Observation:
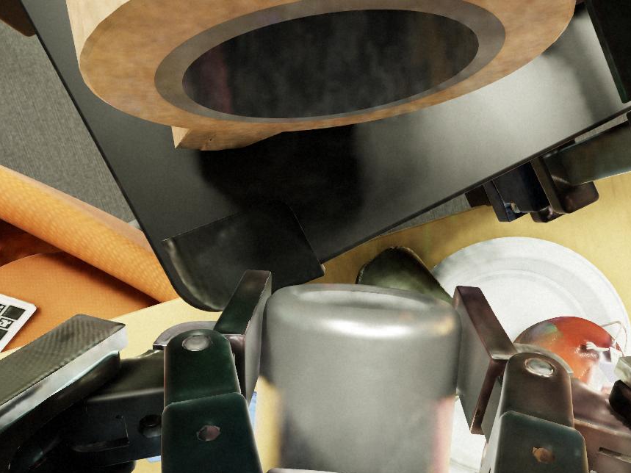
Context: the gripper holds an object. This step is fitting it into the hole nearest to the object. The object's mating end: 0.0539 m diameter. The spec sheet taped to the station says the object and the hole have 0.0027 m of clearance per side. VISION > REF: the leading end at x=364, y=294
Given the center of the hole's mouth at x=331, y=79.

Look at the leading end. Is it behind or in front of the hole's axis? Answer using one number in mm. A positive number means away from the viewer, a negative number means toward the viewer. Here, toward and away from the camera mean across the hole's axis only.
23.4

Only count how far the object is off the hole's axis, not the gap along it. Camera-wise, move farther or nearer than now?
Nearer

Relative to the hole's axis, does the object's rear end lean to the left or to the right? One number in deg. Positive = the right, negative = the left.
-12

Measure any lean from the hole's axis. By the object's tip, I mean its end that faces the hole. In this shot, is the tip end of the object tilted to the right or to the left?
It's tilted to the right.

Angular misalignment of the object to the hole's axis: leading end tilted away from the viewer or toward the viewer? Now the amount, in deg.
toward, 1°

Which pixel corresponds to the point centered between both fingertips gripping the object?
x=360, y=305

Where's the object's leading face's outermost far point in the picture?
x=362, y=283

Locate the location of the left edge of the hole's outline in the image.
x=191, y=99

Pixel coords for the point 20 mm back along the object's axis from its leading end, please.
x=358, y=366

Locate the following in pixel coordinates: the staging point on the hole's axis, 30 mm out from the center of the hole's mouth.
x=351, y=223

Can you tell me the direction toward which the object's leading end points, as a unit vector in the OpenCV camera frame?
[0.08, -0.99, -0.13]

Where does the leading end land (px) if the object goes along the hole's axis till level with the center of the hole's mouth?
x=338, y=107

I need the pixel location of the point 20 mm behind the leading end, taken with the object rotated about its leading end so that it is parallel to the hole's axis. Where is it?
x=373, y=365

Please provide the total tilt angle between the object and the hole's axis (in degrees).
12°
